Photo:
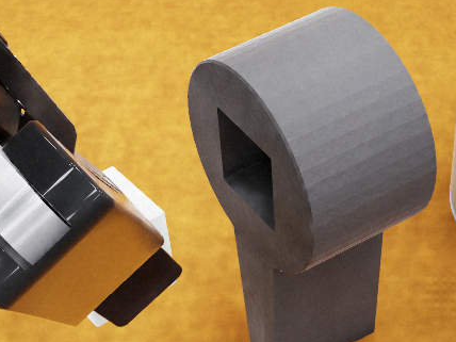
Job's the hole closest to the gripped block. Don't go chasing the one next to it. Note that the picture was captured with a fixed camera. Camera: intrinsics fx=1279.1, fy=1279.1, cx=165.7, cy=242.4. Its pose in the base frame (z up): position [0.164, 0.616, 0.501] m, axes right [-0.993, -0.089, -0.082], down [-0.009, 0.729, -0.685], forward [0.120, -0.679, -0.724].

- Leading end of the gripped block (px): [145, 224]
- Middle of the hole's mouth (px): [246, 169]
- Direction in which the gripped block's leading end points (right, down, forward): [0.82, -0.46, 0.34]
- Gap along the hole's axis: 27 mm
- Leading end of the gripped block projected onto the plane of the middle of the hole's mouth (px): [235, 181]
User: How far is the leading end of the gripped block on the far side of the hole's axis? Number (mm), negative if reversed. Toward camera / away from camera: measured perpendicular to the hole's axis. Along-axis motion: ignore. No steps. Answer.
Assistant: 11
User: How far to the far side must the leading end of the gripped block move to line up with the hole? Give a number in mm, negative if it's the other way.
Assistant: -11
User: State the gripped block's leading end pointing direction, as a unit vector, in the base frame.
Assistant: [-0.77, -0.63, 0.00]
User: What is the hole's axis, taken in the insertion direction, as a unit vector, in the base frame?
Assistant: [-0.82, -0.57, 0.00]
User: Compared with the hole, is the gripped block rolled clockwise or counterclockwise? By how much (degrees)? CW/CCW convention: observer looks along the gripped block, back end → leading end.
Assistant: Counterclockwise, 3°
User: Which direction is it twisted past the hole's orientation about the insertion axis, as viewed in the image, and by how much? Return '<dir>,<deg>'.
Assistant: counterclockwise,3
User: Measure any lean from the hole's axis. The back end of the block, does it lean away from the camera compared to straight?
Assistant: No
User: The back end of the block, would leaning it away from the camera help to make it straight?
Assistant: Yes
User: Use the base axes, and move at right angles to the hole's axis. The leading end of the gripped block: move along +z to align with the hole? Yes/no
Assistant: Yes
